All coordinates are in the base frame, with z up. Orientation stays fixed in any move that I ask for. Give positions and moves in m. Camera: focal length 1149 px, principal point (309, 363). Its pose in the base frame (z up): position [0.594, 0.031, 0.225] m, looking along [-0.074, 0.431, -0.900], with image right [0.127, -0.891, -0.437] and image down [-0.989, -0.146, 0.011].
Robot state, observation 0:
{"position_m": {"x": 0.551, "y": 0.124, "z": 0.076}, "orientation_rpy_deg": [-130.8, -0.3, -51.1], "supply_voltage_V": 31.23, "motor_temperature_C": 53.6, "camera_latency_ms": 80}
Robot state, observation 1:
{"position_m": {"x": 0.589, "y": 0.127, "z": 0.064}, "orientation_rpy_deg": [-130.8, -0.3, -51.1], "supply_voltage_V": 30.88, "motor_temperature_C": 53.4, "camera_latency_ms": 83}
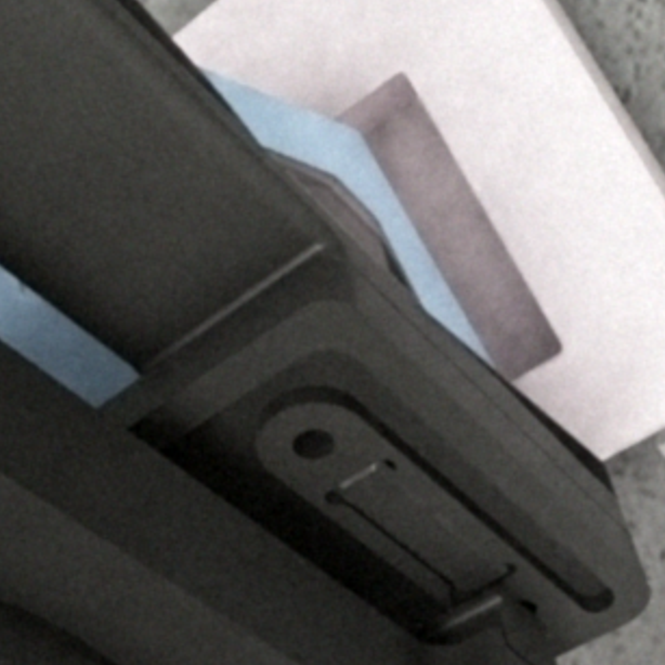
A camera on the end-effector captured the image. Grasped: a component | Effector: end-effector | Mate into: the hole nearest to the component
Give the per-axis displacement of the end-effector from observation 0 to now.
{"x": 0.038, "y": 0.003, "z": -0.012}
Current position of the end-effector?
{"x": 0.589, "y": 0.127, "z": 0.064}
